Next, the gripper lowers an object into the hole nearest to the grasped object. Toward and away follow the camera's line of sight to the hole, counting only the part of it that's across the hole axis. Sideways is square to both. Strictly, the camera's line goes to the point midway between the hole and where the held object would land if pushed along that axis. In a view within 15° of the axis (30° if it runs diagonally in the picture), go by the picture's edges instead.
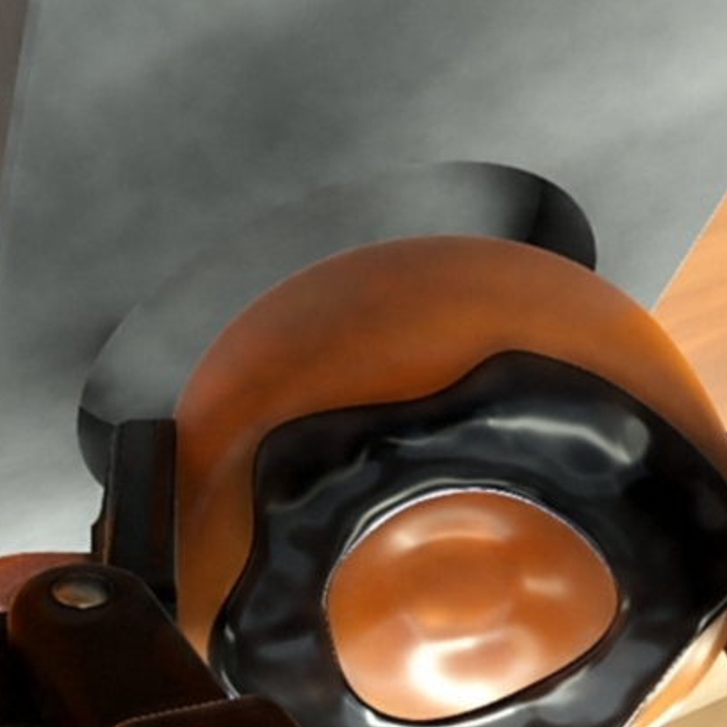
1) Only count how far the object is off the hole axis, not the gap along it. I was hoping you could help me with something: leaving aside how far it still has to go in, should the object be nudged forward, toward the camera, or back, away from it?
forward
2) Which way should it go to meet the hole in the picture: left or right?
Left
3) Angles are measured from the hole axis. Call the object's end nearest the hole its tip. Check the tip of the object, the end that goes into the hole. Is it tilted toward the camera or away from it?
Away from it
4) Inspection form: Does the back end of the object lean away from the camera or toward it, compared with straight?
The back end leans 29.6° toward the camera.
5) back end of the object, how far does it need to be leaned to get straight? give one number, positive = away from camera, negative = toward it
+29.6°
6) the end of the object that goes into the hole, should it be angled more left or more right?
left
